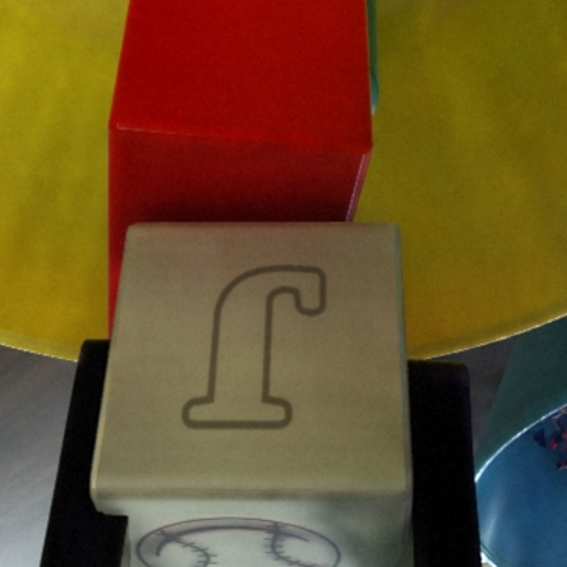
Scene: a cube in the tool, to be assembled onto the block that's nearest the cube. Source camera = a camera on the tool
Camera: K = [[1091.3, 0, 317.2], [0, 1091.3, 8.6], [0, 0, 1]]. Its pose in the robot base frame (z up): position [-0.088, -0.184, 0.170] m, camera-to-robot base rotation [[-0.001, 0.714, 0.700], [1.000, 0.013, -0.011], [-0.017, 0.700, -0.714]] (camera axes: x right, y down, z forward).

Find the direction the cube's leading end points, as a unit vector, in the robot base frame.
[-0.02, 0.00, -1.00]

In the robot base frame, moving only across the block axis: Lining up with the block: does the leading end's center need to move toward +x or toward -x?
+x

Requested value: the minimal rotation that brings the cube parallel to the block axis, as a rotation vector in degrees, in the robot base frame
[0, -1, 0]

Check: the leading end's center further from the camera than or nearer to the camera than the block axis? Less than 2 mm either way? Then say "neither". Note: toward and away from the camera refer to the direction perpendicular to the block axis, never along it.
Nearer

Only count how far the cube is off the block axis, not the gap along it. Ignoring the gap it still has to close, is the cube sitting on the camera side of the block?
Yes

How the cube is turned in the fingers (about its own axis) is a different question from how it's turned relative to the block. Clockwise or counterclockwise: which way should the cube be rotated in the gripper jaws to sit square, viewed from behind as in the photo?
Clockwise

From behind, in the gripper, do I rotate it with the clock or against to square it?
with

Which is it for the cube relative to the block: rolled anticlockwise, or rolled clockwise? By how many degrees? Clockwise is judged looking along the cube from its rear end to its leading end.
9 degrees anticlockwise

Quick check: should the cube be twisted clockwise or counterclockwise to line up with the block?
clockwise

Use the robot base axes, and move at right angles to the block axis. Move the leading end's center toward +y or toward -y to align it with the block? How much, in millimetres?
7 mm -y

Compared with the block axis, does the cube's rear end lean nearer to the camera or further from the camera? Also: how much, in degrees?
1 degree further

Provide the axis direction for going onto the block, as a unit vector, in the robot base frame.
[0.00, 0.00, -1.00]

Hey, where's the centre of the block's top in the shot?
(221, 284)

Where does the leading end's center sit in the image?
(270, 285)

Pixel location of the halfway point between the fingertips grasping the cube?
(269, 379)

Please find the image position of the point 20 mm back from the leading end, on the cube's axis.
(262, 449)

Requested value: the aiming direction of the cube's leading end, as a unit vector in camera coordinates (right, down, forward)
[0.01, -0.71, 0.70]

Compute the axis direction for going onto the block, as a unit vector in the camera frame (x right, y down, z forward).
[0.02, -0.70, 0.71]

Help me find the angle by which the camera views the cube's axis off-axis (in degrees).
60

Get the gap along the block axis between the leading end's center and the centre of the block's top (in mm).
3

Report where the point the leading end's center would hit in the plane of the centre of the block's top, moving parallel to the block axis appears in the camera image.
(272, 261)

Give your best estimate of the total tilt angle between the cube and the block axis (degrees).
1
